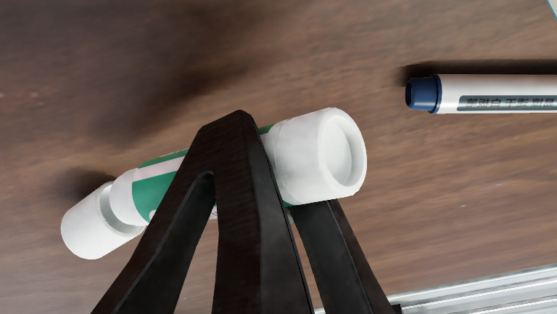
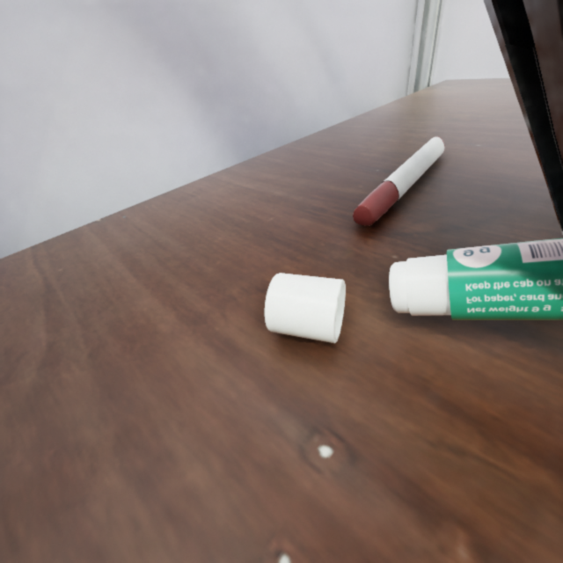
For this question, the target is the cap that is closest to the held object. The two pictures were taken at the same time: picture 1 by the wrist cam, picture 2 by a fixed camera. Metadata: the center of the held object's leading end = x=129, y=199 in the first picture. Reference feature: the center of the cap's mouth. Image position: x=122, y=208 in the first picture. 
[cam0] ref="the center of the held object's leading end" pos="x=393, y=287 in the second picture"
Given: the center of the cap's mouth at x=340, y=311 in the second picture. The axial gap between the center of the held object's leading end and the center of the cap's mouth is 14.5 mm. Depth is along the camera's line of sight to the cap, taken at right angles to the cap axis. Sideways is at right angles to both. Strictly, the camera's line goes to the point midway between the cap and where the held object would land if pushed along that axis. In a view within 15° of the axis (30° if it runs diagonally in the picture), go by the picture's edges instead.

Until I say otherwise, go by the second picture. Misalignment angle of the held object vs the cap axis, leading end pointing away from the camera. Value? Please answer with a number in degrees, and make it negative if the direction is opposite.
12
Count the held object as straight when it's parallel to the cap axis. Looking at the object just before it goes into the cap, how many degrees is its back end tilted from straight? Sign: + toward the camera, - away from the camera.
+12°
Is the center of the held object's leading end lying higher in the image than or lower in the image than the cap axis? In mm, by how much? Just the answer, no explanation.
Higher, 9.1 mm
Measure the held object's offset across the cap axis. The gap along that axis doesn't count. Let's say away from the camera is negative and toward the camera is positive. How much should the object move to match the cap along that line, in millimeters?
+1.5 mm
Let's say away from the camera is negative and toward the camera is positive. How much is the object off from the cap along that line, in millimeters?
-1.5 mm
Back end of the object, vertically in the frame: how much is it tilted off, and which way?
9°, up
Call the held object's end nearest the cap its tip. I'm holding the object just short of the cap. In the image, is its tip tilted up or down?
Down
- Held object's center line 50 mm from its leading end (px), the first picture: x=255, y=170
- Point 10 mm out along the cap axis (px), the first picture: x=141, y=195
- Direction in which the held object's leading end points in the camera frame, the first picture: [-0.75, 0.18, 0.63]
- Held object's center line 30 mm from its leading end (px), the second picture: x=520, y=281
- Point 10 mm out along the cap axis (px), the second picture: x=374, y=316
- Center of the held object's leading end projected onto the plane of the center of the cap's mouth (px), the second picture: x=344, y=282
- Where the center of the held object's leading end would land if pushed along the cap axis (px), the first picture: x=101, y=218
